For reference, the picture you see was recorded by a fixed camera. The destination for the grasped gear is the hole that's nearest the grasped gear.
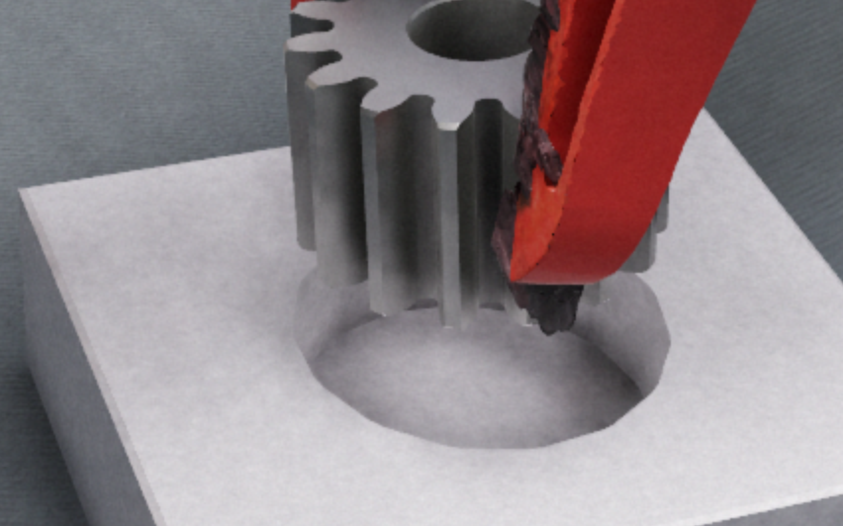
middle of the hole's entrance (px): x=481, y=323
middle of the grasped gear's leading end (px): x=481, y=224
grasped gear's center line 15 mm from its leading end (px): x=479, y=111
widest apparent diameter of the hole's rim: 375 px
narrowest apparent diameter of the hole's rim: 235 px
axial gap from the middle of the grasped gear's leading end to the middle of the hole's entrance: 16.1 mm
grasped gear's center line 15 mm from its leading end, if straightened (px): x=492, y=116
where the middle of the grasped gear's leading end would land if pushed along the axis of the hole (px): x=470, y=333
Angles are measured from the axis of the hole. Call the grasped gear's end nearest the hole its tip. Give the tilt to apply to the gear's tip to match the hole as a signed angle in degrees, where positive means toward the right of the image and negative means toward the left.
-6°
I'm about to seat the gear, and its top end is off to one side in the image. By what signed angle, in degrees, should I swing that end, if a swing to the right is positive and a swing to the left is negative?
6°
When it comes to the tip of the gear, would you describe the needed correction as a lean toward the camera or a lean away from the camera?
Away
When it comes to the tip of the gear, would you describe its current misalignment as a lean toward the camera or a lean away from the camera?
Toward
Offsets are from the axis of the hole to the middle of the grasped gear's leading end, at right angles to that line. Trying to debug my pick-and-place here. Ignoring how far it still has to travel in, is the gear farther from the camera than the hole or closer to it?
Closer
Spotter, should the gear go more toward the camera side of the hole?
No
